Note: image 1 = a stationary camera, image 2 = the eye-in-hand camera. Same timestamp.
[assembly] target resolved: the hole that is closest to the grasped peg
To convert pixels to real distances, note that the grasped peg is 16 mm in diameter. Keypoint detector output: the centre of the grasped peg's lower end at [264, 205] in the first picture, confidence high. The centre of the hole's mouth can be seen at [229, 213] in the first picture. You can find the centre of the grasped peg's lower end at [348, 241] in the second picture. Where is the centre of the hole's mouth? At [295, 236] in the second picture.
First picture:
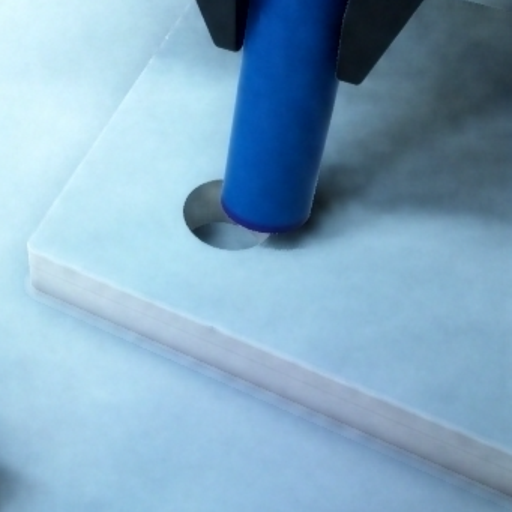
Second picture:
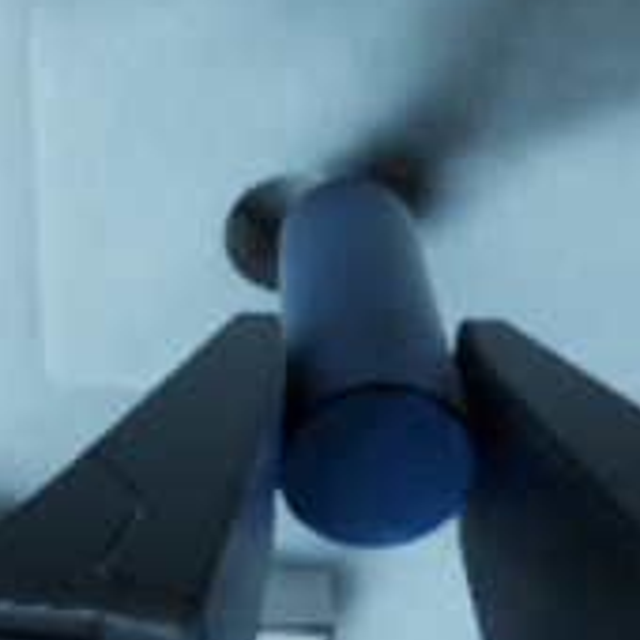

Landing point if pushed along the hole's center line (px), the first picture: [262, 217]
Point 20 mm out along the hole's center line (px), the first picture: [241, 140]
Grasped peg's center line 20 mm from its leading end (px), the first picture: [281, 116]
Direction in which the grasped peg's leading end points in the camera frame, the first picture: [0.01, 0.78, 0.62]
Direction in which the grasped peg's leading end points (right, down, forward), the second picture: [0.04, -0.22, 0.98]
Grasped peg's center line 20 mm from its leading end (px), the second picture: [358, 315]
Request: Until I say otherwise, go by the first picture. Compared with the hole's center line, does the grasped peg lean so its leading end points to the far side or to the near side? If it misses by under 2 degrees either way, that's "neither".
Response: Near side
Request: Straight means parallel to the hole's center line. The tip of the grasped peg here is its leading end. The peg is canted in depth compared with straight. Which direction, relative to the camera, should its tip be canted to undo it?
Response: Away from the camera
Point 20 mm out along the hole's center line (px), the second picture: [305, 336]
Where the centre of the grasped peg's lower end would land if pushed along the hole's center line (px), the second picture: [345, 225]
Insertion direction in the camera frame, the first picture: [0.05, 0.66, 0.75]
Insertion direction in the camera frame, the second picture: [0.00, -0.39, 0.92]
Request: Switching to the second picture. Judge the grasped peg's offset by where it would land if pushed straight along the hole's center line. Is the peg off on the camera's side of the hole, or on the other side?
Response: the camera's side
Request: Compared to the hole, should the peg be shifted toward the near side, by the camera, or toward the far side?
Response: Toward the far side, 0.6 mm.
